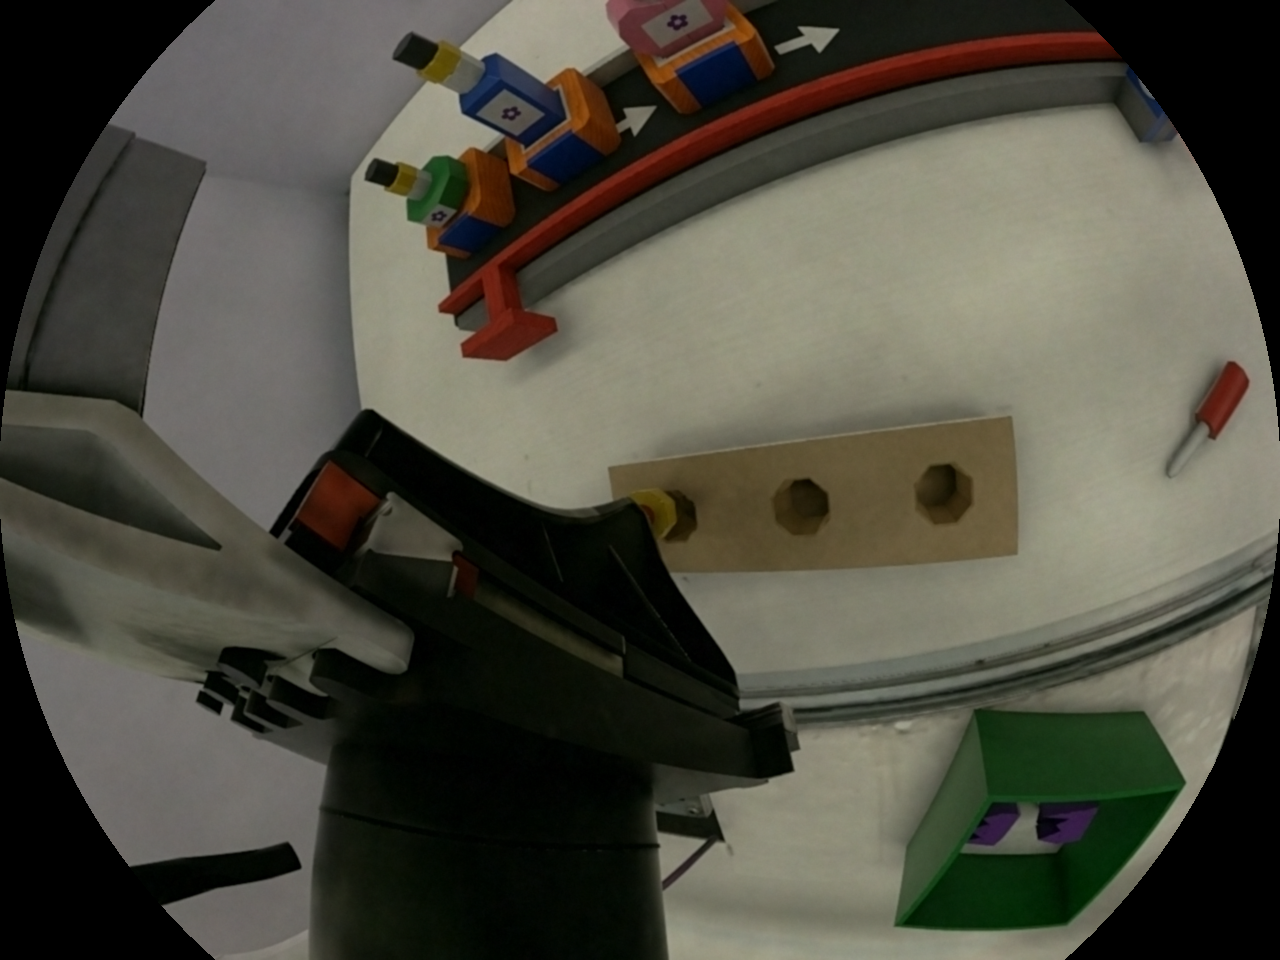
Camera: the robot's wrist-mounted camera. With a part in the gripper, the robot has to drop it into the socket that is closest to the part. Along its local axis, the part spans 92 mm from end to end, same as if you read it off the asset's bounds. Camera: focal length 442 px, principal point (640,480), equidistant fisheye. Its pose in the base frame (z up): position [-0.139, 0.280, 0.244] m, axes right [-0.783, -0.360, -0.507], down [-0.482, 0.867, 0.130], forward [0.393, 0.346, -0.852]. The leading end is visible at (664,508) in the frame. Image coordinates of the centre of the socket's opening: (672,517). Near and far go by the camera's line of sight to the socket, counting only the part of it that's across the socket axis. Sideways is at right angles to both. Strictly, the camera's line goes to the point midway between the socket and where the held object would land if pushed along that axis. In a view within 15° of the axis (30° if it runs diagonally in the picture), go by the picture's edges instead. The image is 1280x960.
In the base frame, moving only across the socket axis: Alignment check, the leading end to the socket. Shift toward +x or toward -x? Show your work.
Move toward the bottom of the picture ≈ 5.4 mm, along [-0.78, 0.62, 0.00]
Move away from the viewer ≈ 0.3 mm, along [0.62, 0.78, 0.00]
x: 5.4 × -0.78 + 0.3 × 0.62 = -4.0 mm
Answer: -x
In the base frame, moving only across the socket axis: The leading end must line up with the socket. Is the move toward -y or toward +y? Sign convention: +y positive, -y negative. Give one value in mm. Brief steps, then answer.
Move toward the bottom of the picture ≈ 5.4 mm, along [-0.78, 0.62, 0.00]
Move away from the viewer ≈ 0.3 mm, along [0.62, 0.78, 0.00]
y: 5.4 × 0.62 + 0.3 × 0.78 = 3.6 mm
Answer: 3.6
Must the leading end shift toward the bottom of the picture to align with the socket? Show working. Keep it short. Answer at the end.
Leading end at (664,508), socket at (672,517)
Gap along the axis ≈ 4.0 mm
Pushed straight in, it lands at (668,506)
Its miss has a component of 11.3 px toward the top of the picture
Scale that way ≈ 2.08 px/mm
Offset = 11.3 / 2.08 = 5.4 mm
Answer: yes
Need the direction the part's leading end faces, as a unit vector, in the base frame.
[0.12, 0.14, -0.98]
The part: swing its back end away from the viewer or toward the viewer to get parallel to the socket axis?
away
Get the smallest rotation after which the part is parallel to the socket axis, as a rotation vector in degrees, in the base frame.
[-8, 7, 0]
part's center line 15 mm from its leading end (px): (654,512)
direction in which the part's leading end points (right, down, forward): [0.35, -0.07, 0.93]
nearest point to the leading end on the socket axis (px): (668,518)
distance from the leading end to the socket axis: 5.4 mm
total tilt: 11 deg
